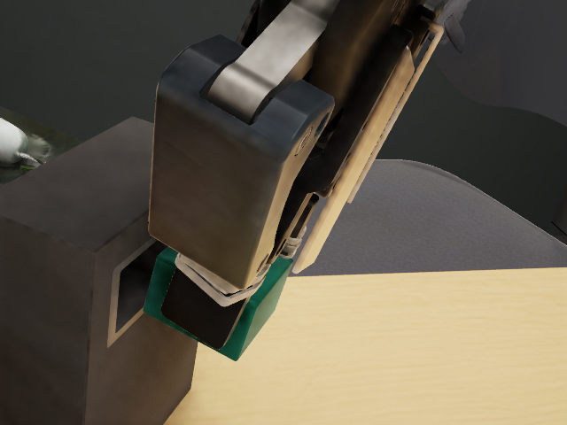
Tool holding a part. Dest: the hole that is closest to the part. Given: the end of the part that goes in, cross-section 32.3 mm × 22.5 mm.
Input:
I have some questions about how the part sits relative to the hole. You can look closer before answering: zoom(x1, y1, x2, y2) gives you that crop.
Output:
zoom(60, 135, 350, 425)
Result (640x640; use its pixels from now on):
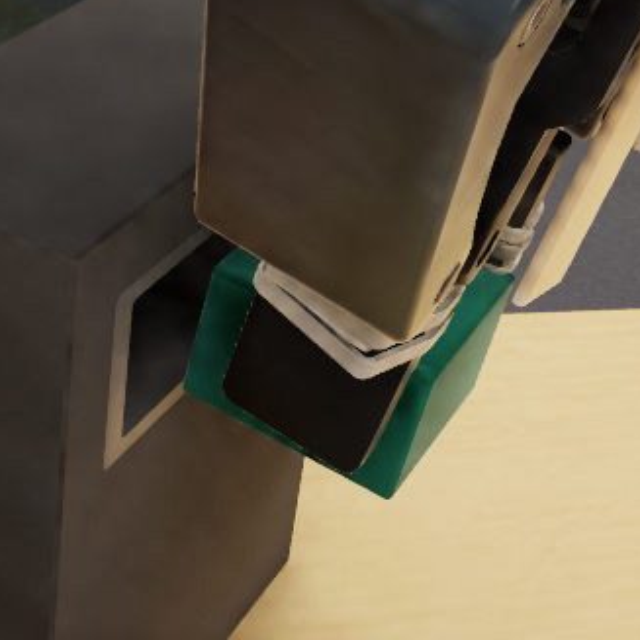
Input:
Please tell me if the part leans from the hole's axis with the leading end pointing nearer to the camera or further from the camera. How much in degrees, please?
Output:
nearer, 4°
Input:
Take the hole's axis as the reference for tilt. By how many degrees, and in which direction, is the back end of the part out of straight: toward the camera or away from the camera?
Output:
4°, away from the camera
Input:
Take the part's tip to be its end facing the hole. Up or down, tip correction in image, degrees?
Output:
Down 5°
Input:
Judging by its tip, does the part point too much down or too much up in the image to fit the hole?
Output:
up
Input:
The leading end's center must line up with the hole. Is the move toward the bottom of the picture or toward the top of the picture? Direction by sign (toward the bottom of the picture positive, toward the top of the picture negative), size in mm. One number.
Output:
7.7
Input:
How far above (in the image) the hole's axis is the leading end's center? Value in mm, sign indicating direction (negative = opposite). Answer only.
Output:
7.7
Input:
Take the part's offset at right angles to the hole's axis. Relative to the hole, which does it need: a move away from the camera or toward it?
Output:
toward
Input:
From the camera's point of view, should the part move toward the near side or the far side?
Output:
Toward the near side.
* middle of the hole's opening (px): (191, 314)
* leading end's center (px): (251, 279)
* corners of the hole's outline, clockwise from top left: (132, 301), (256, 196), (240, 324), (121, 440)
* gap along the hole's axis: 3.9 mm
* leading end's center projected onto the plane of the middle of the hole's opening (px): (228, 270)
